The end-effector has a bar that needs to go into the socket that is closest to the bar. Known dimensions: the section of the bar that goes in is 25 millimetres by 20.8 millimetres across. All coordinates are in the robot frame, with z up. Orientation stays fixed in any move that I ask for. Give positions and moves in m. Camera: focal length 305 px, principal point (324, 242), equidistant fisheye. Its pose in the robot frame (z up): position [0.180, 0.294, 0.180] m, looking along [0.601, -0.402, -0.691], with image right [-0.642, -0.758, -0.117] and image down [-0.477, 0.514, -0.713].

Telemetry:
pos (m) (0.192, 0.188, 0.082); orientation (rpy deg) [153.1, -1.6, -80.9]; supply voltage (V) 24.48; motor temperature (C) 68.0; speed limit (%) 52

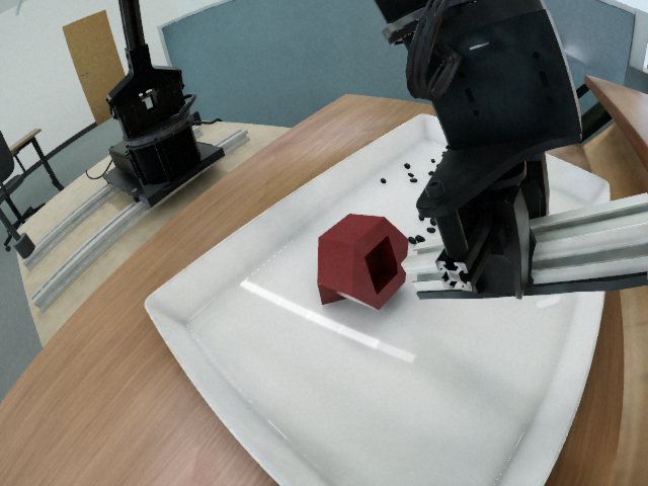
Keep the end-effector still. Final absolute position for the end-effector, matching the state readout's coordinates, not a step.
(0.192, 0.188, 0.082)
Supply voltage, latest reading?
24.48 V
